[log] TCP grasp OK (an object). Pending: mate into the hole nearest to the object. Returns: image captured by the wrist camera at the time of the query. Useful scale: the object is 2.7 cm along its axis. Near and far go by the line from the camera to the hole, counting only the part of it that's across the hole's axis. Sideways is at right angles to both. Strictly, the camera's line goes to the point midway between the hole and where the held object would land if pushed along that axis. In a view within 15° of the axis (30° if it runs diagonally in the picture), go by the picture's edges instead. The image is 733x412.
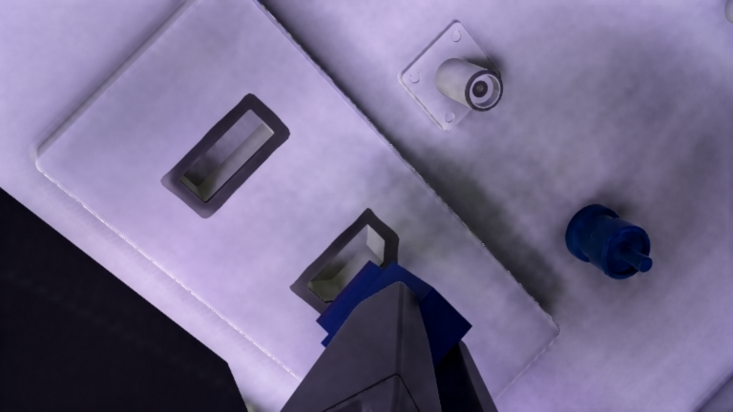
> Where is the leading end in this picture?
[354, 301]
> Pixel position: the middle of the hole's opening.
[351, 267]
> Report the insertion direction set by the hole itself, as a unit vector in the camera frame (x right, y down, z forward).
[-0.33, -0.32, 0.89]
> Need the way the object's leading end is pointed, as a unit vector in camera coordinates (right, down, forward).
[-0.41, -0.23, 0.88]
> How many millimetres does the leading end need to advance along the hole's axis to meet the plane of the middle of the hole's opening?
8.5 mm
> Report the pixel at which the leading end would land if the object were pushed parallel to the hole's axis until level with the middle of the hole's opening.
[342, 284]
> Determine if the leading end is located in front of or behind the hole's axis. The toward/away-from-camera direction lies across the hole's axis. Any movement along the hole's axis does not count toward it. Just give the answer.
behind
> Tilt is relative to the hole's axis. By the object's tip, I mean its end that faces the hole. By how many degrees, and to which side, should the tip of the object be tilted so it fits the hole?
7° to the right
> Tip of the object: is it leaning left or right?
Left.
